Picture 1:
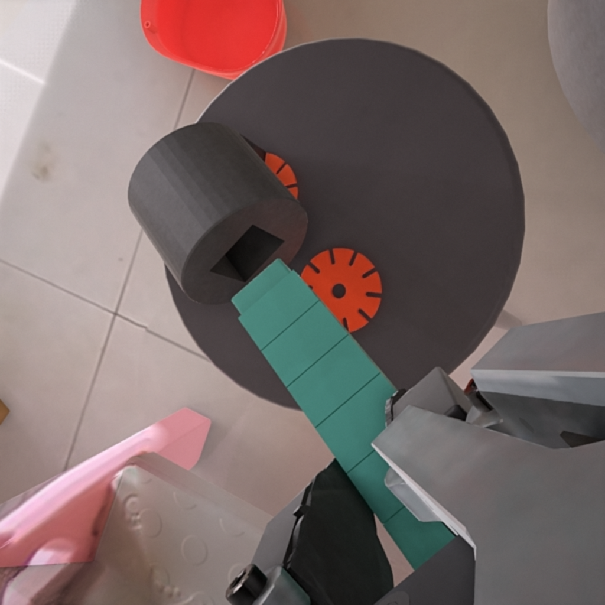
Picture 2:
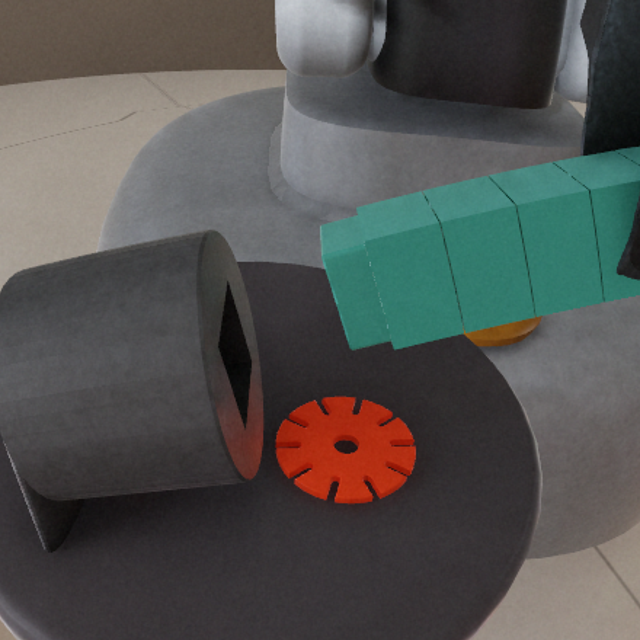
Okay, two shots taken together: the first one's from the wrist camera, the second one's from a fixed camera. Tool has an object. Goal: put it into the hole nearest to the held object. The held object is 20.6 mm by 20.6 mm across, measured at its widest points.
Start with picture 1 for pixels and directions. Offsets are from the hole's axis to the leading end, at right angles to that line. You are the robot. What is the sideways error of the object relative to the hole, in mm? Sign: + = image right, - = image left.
-2 mm

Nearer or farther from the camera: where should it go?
farther

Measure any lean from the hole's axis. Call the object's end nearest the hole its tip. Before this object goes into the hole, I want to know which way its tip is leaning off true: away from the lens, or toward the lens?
Away from the lens

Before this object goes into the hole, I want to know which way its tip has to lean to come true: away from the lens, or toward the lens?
Toward the lens

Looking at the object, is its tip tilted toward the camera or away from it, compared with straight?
away

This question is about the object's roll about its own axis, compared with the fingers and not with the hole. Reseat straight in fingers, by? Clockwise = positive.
-6.5°

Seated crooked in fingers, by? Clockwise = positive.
+6.5°

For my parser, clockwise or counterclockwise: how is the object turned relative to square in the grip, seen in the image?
clockwise

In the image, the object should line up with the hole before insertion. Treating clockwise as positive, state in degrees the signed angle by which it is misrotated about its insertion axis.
+11.7°

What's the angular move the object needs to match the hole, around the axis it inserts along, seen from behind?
11.7 degrees counterclockwise

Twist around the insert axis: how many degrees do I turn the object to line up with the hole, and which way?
11.7°, counterclockwise
